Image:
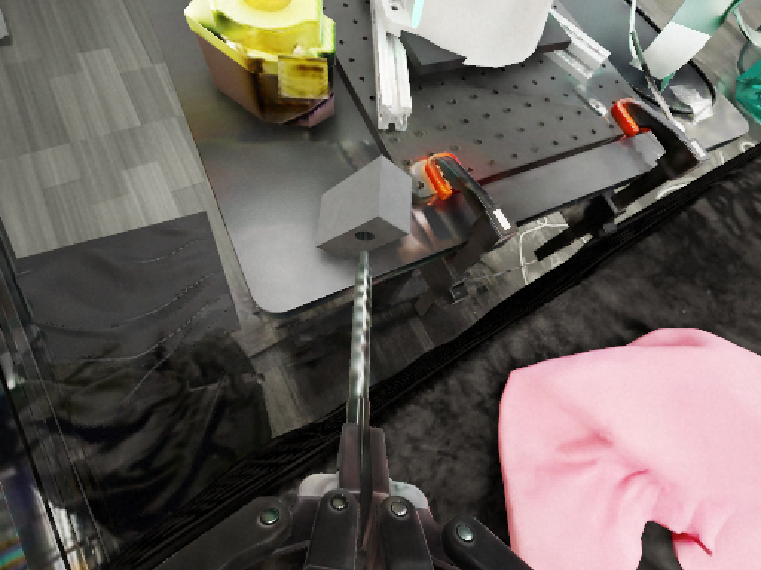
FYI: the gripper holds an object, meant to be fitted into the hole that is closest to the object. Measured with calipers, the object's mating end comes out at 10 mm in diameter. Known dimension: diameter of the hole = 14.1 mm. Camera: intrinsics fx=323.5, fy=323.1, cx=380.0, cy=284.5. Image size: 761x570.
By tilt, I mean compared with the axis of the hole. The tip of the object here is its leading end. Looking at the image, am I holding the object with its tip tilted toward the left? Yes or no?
Yes

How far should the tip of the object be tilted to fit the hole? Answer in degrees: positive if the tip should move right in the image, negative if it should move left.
+1.6°

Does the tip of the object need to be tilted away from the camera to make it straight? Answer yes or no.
no

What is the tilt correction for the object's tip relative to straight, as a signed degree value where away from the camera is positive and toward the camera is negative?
-15.4°

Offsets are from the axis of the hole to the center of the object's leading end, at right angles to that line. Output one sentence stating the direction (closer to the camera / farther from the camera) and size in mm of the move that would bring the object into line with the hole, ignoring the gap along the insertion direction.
Move it 4 mm farther from the camera.
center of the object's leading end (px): (364, 253)
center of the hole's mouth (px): (364, 236)
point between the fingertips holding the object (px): (359, 444)
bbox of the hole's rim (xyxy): [354, 231, 375, 241]
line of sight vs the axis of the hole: 61.8 degrees
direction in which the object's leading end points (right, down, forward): [0.00, -0.82, 0.57]
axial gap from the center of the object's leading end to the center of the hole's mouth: 15 mm
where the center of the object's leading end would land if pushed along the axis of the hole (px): (365, 233)
